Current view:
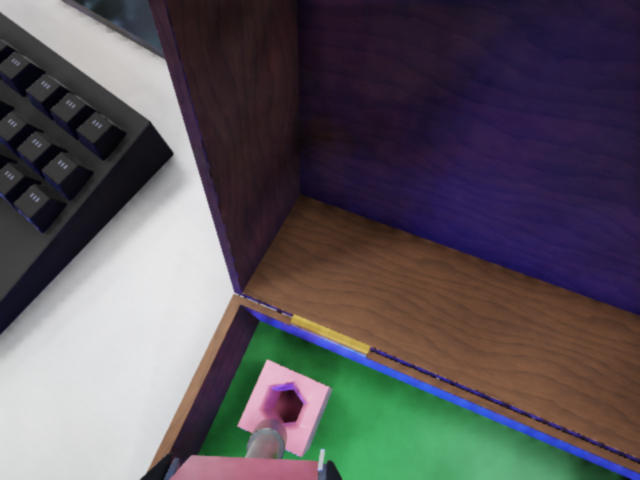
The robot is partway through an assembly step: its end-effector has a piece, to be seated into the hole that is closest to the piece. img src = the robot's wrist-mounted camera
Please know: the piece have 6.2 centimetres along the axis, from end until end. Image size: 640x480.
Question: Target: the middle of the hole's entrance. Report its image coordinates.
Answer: [283, 406]
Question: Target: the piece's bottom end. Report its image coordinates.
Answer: [269, 436]
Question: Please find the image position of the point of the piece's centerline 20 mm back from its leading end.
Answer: [263, 454]
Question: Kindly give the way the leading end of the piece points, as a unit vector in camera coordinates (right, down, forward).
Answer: [-0.02, 0.18, 0.98]
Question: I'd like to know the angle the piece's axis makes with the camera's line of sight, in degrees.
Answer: 14°
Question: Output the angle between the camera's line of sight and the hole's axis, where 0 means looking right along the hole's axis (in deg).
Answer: 9°
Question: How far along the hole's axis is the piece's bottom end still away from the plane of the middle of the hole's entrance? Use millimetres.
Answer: Can't tell exactly when looking along the axis: roughly 11 to 30 mm. A side view would settle it.
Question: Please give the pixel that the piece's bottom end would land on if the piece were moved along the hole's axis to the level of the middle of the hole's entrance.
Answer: [278, 433]
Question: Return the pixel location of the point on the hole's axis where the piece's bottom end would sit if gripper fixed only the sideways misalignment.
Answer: [275, 407]
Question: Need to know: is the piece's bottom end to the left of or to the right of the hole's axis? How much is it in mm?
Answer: Left, 1.7 mm
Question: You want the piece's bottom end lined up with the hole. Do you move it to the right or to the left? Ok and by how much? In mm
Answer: Right, 1.7 mm
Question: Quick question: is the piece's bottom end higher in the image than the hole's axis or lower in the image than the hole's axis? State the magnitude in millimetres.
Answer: Lower, 9.0 mm
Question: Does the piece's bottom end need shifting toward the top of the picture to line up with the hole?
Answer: Yes
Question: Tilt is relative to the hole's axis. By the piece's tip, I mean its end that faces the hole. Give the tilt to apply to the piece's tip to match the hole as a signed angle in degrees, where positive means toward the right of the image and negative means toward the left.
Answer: +5°
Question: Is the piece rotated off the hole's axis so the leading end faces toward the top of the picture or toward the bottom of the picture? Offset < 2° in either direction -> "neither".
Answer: Up
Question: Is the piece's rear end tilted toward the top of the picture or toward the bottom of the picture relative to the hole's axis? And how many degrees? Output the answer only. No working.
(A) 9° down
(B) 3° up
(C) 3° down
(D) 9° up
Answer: A
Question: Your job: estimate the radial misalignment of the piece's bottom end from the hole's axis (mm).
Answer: 9.2 mm
